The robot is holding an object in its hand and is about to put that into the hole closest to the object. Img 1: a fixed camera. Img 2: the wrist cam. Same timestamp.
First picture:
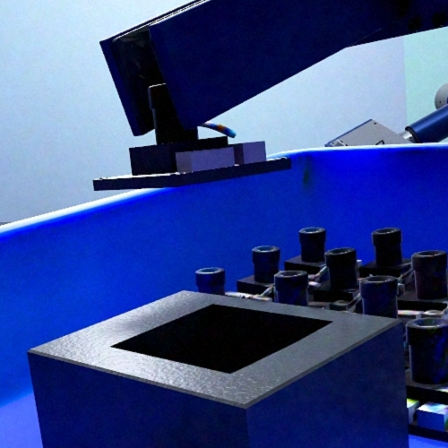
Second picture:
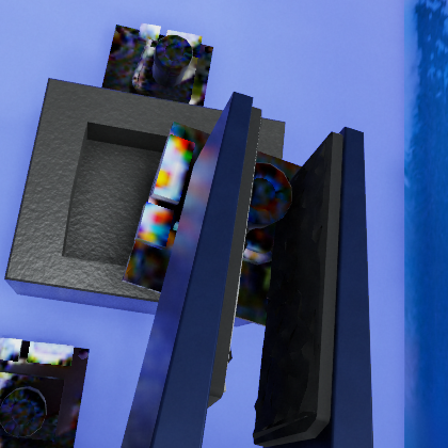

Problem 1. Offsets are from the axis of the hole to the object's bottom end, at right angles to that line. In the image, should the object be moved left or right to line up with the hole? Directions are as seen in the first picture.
Right
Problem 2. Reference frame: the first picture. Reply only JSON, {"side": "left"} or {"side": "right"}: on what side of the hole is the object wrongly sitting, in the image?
{"side": "left"}
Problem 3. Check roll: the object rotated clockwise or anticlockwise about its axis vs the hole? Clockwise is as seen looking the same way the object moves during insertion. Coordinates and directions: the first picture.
clockwise
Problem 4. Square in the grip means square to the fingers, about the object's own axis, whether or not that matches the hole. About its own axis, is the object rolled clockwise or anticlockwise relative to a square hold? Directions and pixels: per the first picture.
clockwise
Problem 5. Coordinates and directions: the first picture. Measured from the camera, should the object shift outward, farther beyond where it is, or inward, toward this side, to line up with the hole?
Inward
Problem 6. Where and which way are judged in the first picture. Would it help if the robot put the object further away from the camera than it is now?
No
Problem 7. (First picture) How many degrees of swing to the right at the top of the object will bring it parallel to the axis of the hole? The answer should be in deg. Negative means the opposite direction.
0
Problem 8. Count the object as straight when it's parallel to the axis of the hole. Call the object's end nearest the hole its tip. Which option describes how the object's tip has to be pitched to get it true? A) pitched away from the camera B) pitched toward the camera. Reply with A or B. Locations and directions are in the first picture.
A
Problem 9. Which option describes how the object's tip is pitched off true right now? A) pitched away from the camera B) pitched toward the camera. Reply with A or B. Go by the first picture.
B
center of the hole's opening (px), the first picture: (221, 334)
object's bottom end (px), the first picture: (190, 180)
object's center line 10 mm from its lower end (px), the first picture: (186, 142)
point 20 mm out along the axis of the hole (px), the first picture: (213, 257)
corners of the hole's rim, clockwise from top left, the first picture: (109, 346), (212, 303), (336, 321), (232, 374)
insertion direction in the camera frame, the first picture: [0.13, 0.96, 0.23]
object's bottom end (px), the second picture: (225, 226)
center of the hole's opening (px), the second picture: (143, 198)
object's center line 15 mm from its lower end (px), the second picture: (244, 216)
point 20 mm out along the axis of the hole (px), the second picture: (150, 178)
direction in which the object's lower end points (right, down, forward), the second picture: [-0.19, 0.23, 0.95]
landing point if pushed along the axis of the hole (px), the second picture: (197, 253)
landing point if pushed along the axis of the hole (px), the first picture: (204, 311)
